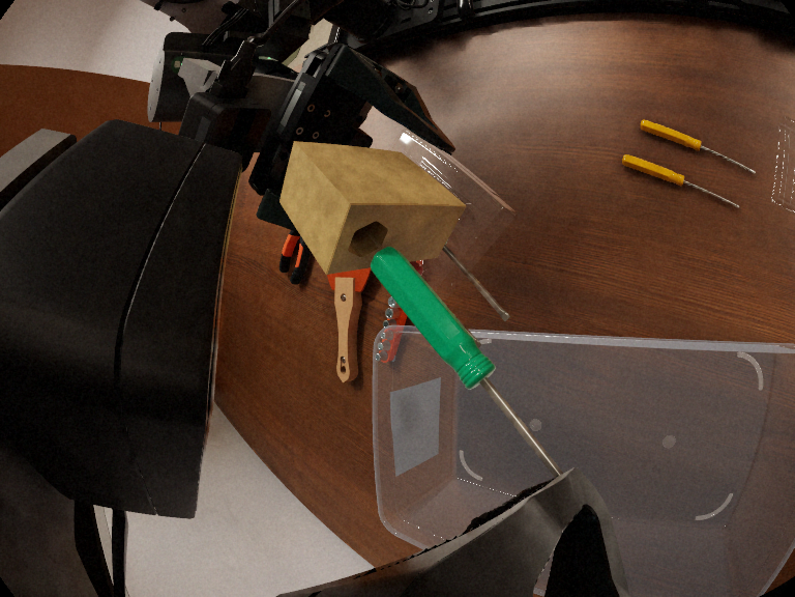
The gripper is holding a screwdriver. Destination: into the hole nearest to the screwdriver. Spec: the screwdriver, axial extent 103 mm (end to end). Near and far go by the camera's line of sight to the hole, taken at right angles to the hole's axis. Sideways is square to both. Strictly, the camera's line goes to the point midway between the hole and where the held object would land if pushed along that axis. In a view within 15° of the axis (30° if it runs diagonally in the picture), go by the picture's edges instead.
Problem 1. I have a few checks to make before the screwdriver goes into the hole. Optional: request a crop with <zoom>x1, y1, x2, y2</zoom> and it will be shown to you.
<zoom>310, 200, 480, 370</zoom>
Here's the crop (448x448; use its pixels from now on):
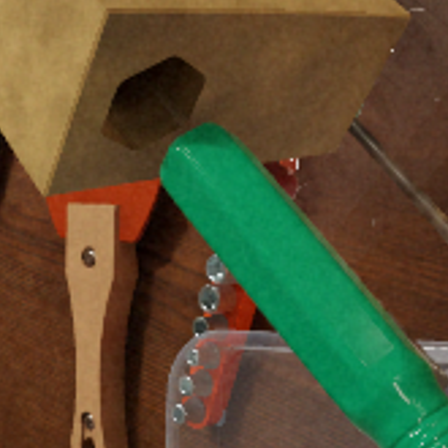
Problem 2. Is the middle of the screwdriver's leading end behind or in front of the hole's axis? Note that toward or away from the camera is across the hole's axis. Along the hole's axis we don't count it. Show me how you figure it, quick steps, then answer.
Leading end at (189, 147), hole at (154, 104)
Gap along the axis ≈ 7.6 mm
Pushed straight in, it lands at (159, 111)
Its miss has a component of 8.1 px away from the viewer
Scale that way ≈ 4.56 px/mm
Offset = 8.1 / 4.56 = 1.8 mm
Answer: Behind
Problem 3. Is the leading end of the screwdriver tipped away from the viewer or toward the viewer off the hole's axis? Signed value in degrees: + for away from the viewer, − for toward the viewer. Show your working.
If it were straight, the screwdriver would be seen about 56° from end-on
It's seen about 57° from end-on
Its back end leans 57 - 56 = 1° away from the viewer, so its leading end points toward the viewer
Answer: -1
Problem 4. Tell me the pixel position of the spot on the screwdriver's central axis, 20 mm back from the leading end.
(279, 257)
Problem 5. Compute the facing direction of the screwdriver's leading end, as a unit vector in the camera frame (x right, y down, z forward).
[-0.56, -0.71, 0.44]
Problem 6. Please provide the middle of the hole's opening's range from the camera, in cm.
11.6 cm
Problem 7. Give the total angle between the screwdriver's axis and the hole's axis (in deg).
1°
